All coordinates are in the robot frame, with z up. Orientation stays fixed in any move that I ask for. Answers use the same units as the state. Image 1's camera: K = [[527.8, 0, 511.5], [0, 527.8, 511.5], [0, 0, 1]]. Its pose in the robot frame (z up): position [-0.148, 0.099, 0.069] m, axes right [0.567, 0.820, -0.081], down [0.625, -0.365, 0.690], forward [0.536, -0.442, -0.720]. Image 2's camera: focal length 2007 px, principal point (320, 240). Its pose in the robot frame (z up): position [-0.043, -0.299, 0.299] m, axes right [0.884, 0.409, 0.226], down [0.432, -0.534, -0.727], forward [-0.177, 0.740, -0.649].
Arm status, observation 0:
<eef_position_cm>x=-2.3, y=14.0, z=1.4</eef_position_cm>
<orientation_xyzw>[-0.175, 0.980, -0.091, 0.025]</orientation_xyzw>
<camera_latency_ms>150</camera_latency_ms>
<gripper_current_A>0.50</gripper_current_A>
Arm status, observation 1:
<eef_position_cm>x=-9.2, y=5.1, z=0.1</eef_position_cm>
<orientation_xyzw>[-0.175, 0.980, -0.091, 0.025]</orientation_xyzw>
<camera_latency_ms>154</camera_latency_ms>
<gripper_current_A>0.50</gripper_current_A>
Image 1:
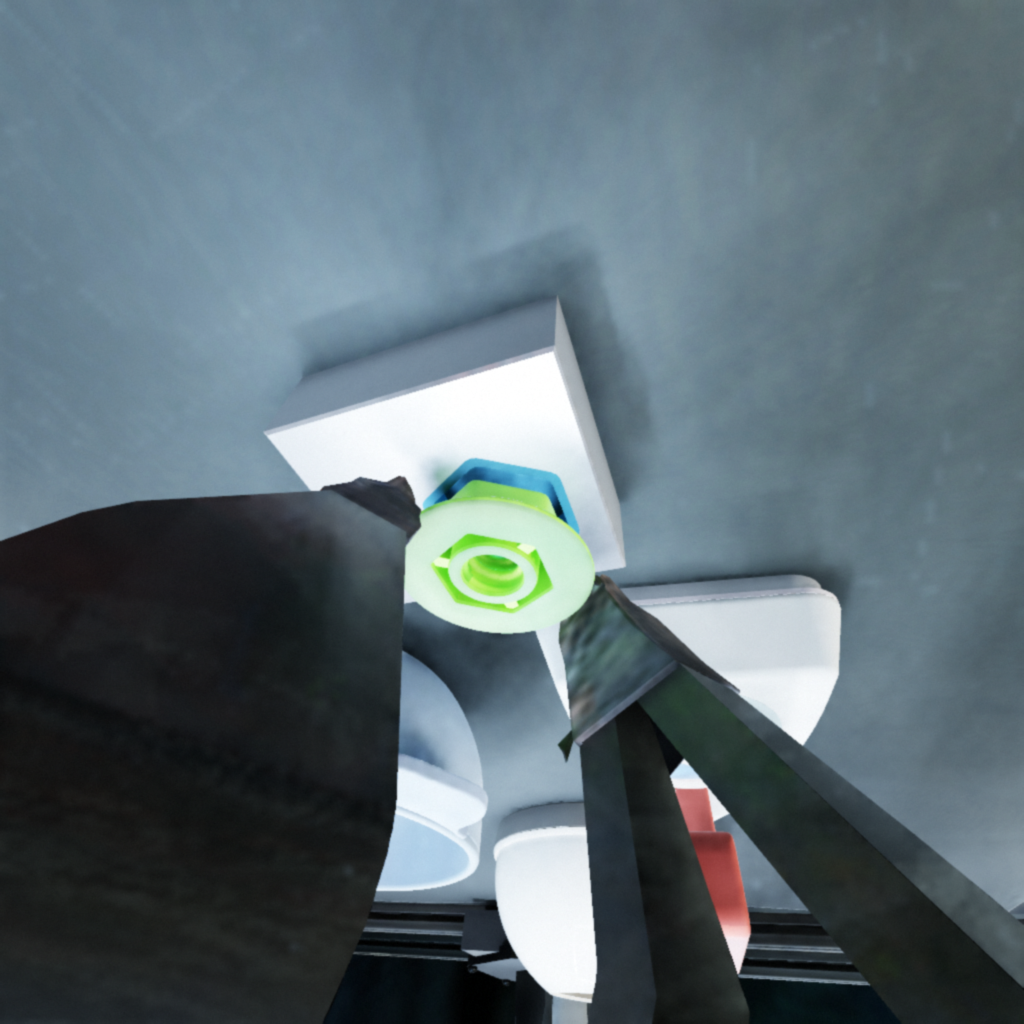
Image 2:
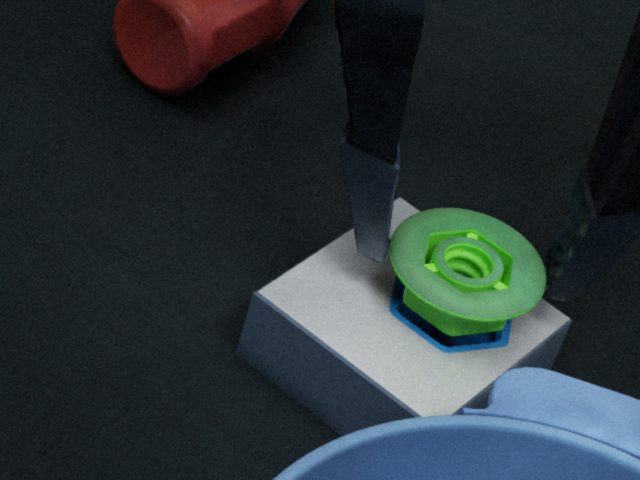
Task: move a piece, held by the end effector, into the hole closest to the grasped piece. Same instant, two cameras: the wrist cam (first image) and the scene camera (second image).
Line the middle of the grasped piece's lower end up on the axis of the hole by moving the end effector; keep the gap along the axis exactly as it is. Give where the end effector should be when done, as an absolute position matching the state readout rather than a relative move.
x=-9.2, y=5.1, z=0.1
